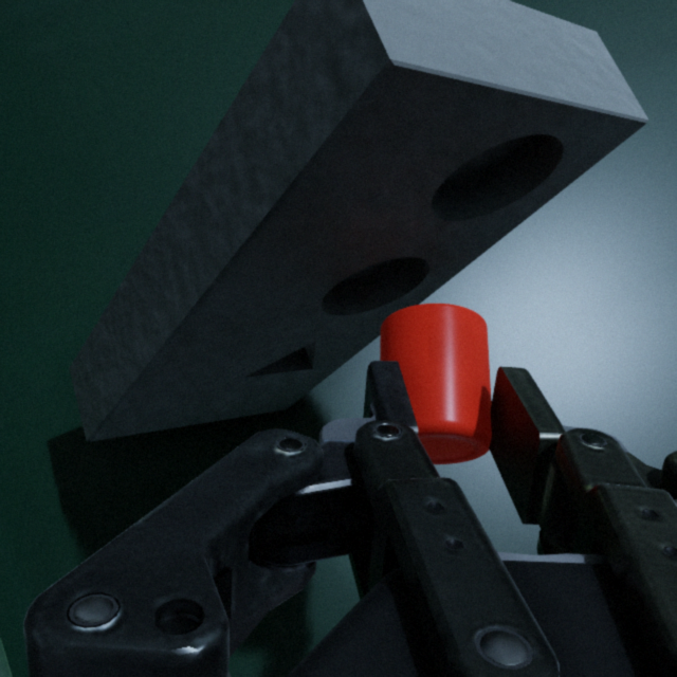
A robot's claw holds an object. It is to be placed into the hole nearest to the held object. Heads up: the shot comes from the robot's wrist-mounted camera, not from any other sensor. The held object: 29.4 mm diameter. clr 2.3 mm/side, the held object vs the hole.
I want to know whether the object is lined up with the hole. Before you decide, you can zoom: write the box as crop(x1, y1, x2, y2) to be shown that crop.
crop(230, 160, 560, 490)
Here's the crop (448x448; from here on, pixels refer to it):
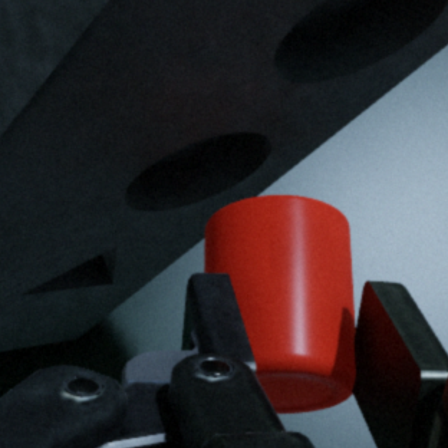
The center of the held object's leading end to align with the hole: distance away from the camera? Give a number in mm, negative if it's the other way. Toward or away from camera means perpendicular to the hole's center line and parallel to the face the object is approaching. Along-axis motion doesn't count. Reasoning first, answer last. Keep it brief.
Leading end at [276, 228], hole at [198, 174]
Gap along the axis ≈ 19.7 mm
Pushed straight in, it lands at [241, 146]
Its miss has a component of 8.6 px closer to the camera
Scale that way ≈ 1.69 px/mm
Offset = 8.6 / 1.69 = 5.1 mm
So: 5.1
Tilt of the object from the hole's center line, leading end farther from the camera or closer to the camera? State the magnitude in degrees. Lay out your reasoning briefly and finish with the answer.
If it were straight, the object would be seen about 74° from end-on
It's seen about 62° from end-on
Its tail end leans 74 - 62 = 12° closer to the camera, so its leading end points farther from the camera
So: Farther, 12°
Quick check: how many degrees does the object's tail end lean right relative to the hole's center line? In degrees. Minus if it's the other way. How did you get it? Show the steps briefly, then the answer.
Leading end at [276, 228]
30 mm back along its center line: [279, 367]
If it were straight, that would be at [334, 364]
The difference has a component of 51.5 px left
At about 5.2 px/mm, that's 51.5 / 5.2 = 9.9 mm
Its tail end leans asin(9.9 / 30) = 19° that way, so its leading end points right
So: -19
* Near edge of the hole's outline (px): [184, 146]
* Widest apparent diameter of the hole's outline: 157 px
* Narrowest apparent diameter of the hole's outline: 56 px
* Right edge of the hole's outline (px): [271, 143]
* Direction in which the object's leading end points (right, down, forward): [0.04, -0.89, 0.45]
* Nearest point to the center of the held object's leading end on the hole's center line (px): [230, 254]
